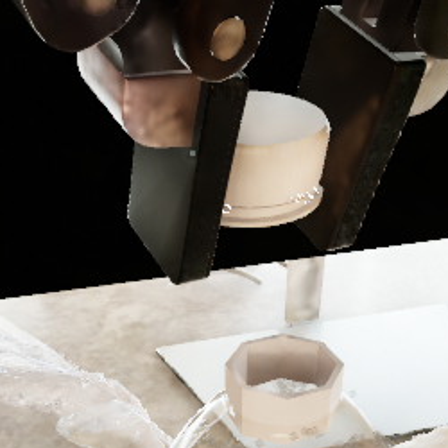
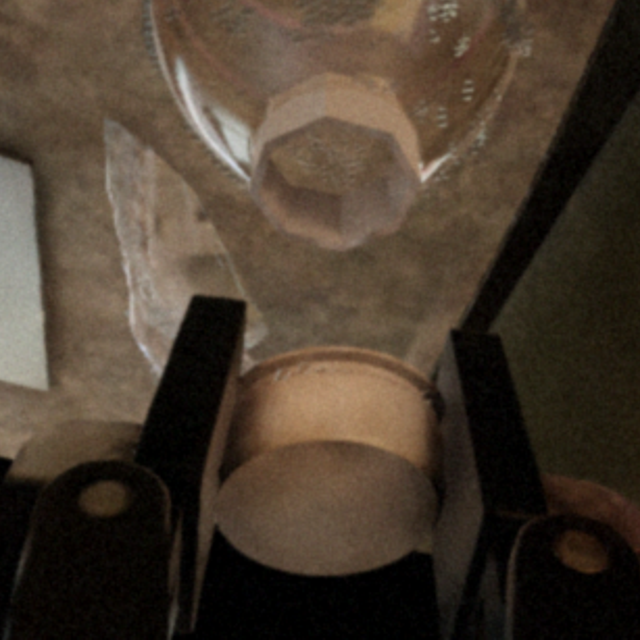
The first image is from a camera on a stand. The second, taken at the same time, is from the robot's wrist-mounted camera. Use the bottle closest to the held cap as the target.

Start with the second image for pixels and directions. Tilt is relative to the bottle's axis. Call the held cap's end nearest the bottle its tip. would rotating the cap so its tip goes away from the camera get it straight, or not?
no
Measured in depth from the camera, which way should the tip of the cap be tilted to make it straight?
Toward the camera
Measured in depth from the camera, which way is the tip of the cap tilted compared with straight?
Away from the camera
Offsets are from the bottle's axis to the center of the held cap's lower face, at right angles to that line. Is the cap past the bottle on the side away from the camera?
Yes
